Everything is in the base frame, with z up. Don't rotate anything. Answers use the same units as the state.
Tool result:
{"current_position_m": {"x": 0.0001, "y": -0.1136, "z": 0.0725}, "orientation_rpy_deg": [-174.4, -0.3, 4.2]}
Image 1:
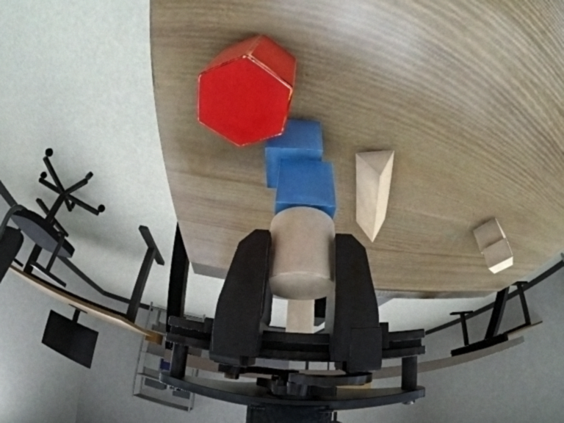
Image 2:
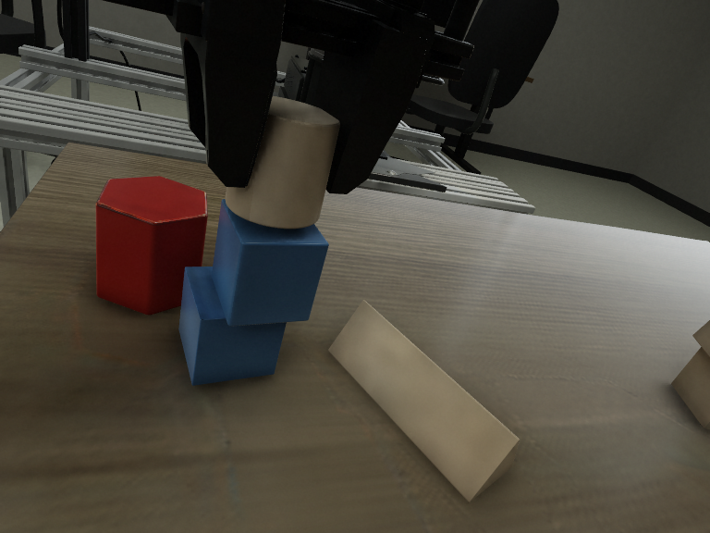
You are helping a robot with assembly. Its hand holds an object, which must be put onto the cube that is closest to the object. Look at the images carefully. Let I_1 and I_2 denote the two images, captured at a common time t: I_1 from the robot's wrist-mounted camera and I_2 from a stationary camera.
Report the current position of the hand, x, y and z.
{"x": 0.0001, "y": -0.1136, "z": 0.0725}

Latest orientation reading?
[-174.4, -0.3, 4.2]

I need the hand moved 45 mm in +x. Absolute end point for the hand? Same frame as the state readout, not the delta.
{"x": 0.0451, "y": -0.1136, "z": 0.0725}
